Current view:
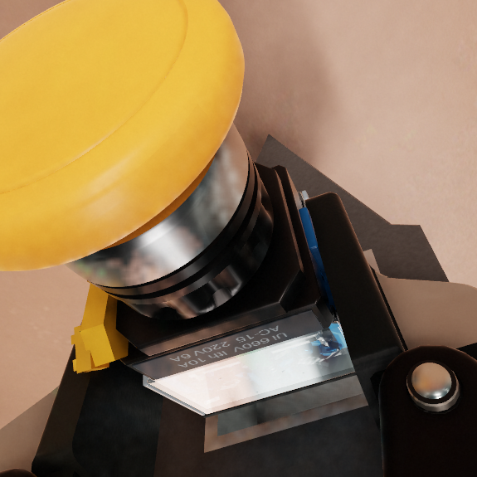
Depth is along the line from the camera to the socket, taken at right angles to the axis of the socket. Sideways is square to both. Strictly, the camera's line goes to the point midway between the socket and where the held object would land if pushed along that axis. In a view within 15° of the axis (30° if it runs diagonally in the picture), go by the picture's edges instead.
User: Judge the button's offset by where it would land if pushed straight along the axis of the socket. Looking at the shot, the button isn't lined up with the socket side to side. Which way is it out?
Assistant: Left
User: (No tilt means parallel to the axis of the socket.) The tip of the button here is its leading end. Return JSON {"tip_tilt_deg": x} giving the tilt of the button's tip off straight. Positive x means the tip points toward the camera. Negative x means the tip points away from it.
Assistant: {"tip_tilt_deg": -15}
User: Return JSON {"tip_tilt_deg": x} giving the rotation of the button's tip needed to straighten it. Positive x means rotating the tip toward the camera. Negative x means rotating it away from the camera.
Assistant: {"tip_tilt_deg": 15}
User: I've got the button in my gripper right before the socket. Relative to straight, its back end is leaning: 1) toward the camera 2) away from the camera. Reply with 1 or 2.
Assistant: 1
